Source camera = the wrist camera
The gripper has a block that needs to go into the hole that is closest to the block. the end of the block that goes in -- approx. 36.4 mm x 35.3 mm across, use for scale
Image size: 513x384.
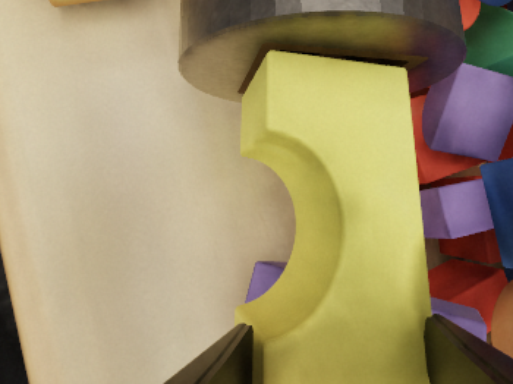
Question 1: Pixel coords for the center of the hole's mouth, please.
(323,77)

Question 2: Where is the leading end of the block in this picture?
(317,82)

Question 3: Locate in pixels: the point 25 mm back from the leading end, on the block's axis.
(320,172)

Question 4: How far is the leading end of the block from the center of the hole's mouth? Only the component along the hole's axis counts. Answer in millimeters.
3.4 mm

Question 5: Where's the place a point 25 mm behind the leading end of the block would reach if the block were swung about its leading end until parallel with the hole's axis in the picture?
(322,173)

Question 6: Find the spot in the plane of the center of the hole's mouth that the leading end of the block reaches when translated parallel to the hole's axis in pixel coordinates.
(317,70)

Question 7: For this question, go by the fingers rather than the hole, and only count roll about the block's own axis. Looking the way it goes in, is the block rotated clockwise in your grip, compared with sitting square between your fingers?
Yes

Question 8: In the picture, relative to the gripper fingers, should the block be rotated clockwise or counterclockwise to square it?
It should be rotated counterclockwise.

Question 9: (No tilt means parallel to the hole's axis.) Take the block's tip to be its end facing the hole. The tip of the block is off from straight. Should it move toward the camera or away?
toward

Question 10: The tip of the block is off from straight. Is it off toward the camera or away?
away

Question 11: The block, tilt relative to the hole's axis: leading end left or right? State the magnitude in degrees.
1° right

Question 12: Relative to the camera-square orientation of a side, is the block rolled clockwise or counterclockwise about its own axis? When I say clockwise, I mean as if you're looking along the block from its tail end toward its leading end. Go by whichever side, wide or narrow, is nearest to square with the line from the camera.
clockwise

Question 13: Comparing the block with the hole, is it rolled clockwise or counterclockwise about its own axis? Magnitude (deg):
1° clockwise

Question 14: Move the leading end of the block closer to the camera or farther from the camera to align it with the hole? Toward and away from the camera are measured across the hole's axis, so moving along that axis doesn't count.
farther

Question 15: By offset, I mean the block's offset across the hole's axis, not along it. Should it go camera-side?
No.

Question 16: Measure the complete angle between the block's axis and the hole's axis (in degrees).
4
